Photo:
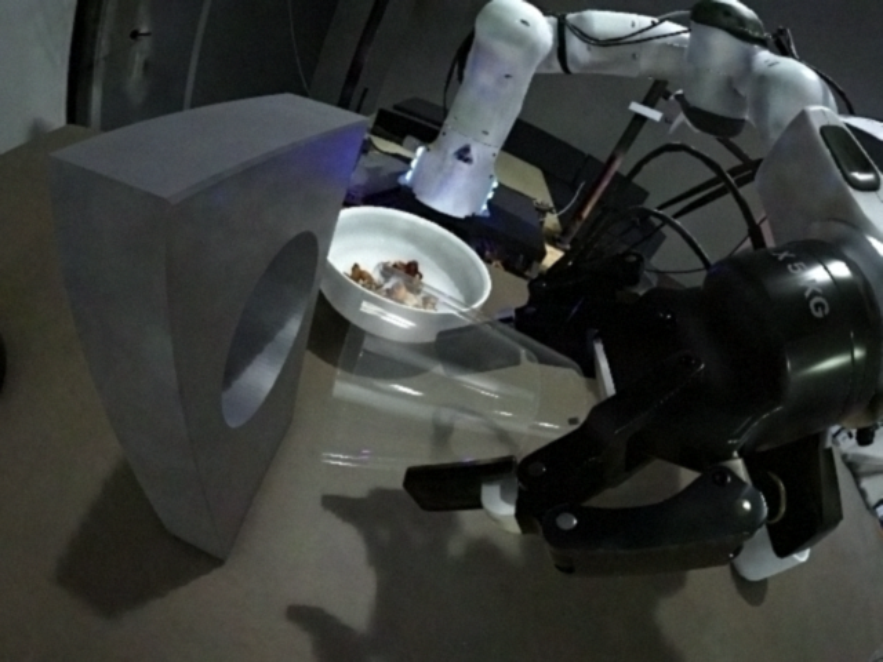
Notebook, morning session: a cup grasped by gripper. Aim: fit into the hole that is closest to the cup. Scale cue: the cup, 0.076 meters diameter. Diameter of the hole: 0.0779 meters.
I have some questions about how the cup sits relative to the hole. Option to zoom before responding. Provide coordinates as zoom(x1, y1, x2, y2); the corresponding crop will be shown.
zoom(190, 120, 670, 600)
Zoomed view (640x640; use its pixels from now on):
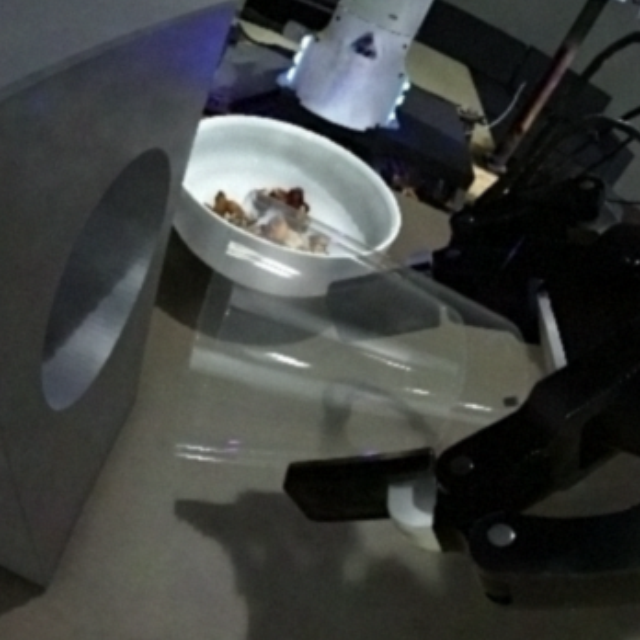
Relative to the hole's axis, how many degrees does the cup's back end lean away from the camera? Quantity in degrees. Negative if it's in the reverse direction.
-1.2
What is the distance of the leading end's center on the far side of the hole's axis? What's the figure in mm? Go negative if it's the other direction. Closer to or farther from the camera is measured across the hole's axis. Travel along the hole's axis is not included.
0.6
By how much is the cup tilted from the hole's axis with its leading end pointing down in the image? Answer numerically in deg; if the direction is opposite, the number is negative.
5.0
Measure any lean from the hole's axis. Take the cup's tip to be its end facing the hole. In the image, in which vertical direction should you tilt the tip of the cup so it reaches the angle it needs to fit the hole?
Up
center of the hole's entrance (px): (112, 280)
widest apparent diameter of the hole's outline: 281 px
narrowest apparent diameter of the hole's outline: 78 px
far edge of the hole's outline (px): (138, 292)
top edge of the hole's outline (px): (168, 156)
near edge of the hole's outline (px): (67, 261)
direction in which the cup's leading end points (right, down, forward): [-0.95, -0.29, -0.12]
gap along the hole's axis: 30.9 mm
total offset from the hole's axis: 0.8 mm
